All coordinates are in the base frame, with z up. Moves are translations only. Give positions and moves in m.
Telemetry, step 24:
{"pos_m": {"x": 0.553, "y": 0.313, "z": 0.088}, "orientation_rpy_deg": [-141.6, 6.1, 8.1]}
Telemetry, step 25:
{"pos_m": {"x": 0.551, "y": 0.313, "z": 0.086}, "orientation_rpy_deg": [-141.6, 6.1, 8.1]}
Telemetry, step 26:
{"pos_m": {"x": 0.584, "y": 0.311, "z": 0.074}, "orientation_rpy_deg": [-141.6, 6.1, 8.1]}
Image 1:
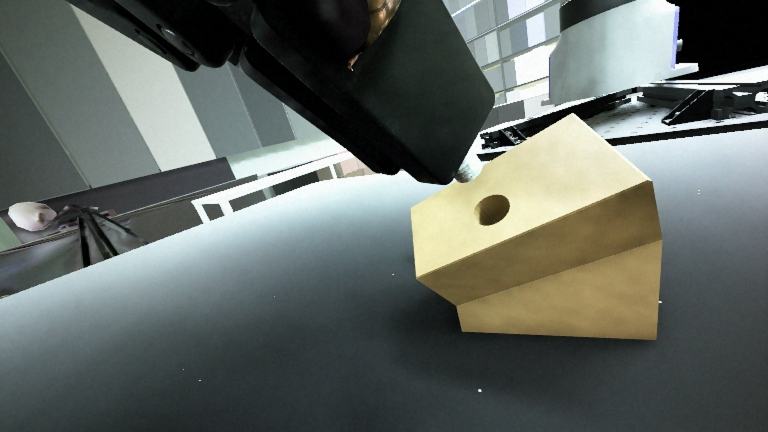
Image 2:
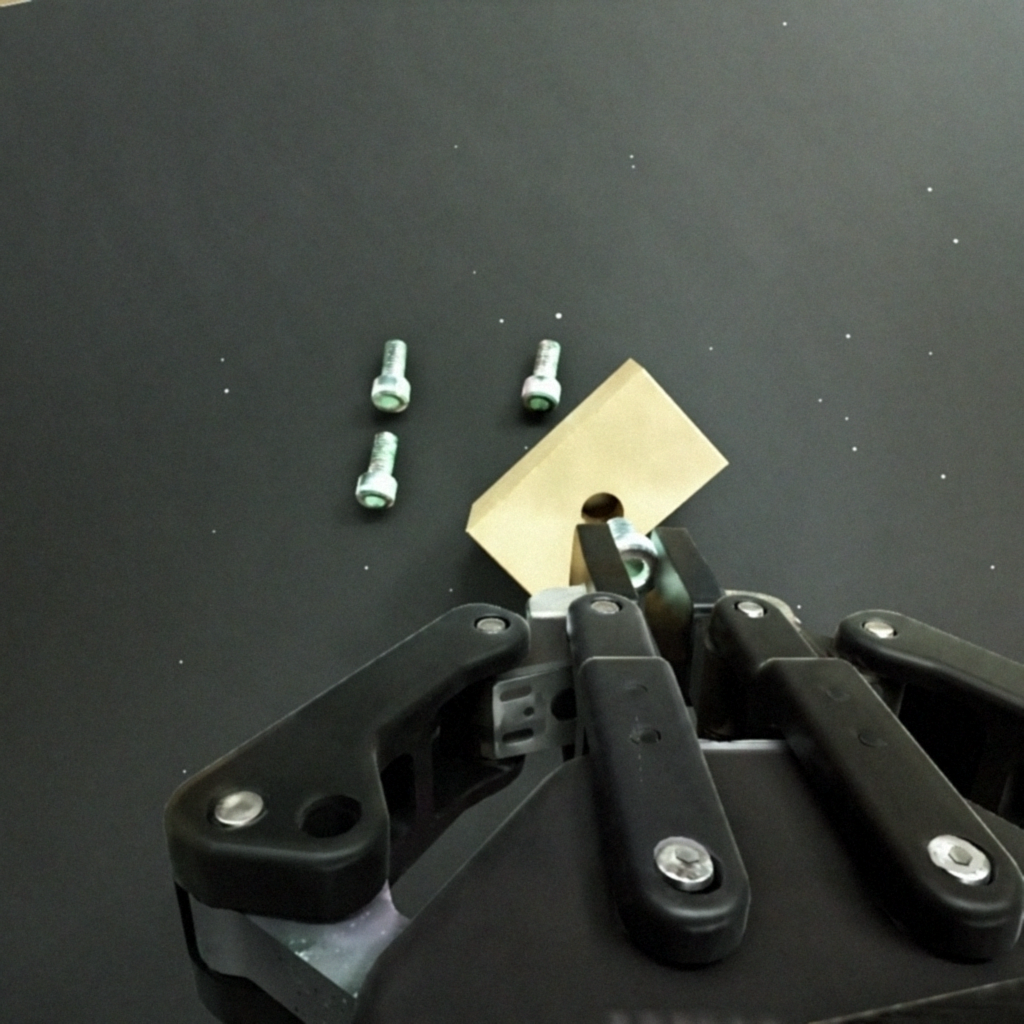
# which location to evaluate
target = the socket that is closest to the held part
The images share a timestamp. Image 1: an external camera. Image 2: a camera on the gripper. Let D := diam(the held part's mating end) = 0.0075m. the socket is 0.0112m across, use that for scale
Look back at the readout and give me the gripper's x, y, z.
{"x": 0.584, "y": 0.311, "z": 0.074}
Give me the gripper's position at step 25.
{"x": 0.551, "y": 0.313, "z": 0.086}
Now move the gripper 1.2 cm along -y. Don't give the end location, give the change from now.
{"x": 0.000, "y": -0.012, "z": 0.000}
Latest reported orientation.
[-141.6, 6.1, 8.1]
